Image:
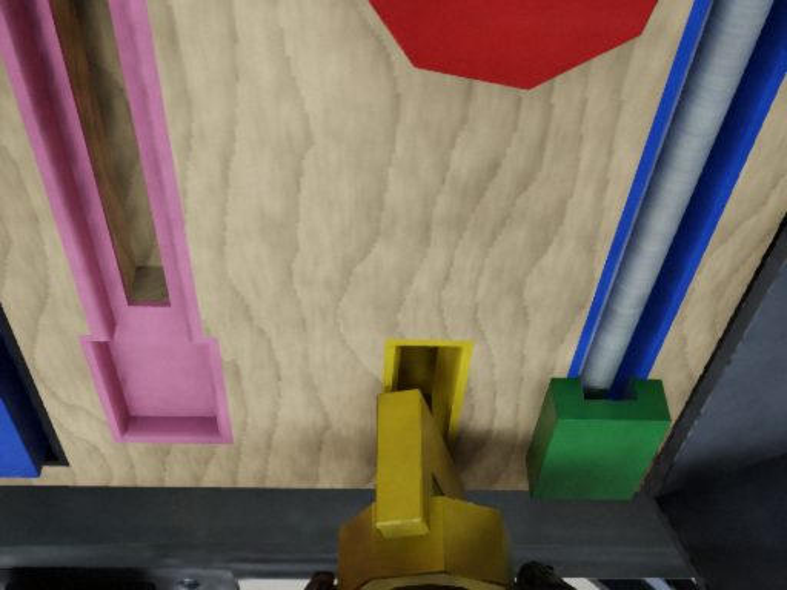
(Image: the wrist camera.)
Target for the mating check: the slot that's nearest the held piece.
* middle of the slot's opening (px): [419, 416]
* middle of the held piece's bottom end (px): [424, 443]
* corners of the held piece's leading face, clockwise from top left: [376, 393], [419, 387], [464, 486], [428, 490]
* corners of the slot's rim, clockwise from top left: [398, 347], [460, 348], [438, 472], [385, 472]
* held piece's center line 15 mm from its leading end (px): [426, 526]
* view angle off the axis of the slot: 58°
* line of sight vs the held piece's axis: 62°
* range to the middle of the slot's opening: 16.0 cm
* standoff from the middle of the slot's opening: 2 mm
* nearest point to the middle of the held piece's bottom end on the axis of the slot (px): [420, 425]
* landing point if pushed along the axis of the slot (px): [423, 434]
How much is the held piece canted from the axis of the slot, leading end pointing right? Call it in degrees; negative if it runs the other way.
1
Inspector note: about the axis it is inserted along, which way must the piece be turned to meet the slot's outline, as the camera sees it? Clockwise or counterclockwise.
clockwise
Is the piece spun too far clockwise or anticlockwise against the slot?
anticlockwise
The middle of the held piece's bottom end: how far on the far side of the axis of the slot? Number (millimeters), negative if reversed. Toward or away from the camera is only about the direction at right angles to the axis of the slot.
6
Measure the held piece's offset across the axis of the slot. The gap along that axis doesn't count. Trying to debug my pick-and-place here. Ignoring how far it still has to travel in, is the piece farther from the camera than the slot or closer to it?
Farther
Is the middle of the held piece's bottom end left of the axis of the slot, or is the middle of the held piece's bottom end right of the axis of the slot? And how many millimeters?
1 mm right
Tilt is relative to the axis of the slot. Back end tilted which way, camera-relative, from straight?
Away from the camera.
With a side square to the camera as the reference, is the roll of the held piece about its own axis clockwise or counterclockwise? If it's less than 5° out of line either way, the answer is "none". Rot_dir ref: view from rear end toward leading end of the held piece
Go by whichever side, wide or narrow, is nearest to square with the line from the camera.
counterclockwise
